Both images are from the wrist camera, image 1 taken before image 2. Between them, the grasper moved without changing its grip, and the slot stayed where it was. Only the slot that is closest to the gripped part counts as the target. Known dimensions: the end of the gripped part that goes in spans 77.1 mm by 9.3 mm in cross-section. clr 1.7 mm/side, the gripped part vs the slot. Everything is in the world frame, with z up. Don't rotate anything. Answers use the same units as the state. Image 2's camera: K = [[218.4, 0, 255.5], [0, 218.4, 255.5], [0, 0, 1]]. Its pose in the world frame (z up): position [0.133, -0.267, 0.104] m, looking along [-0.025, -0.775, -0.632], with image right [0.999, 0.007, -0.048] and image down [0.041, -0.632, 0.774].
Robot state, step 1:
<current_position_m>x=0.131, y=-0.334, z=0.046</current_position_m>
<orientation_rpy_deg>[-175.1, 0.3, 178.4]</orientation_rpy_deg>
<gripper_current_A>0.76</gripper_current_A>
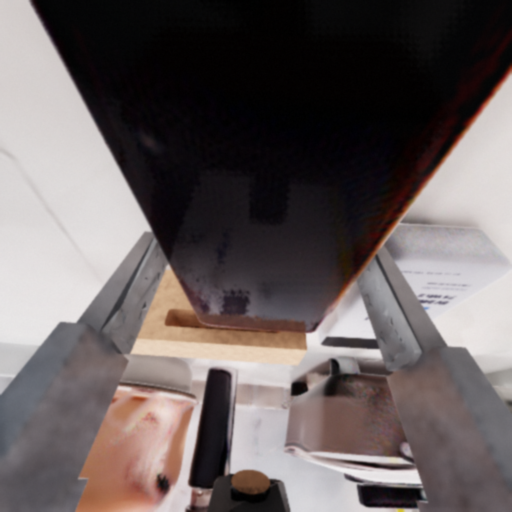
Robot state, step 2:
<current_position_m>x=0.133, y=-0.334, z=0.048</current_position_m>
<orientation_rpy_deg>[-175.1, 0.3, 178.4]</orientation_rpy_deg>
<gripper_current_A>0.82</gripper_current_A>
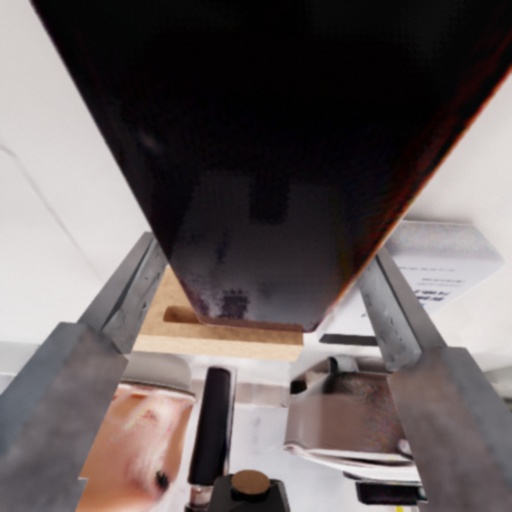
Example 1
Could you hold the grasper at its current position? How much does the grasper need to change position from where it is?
x=0.000, y=0.000, z=0.000
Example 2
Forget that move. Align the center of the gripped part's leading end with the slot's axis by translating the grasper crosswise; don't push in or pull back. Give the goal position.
x=0.107, y=-0.334, z=0.043
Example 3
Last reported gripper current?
0.82 A
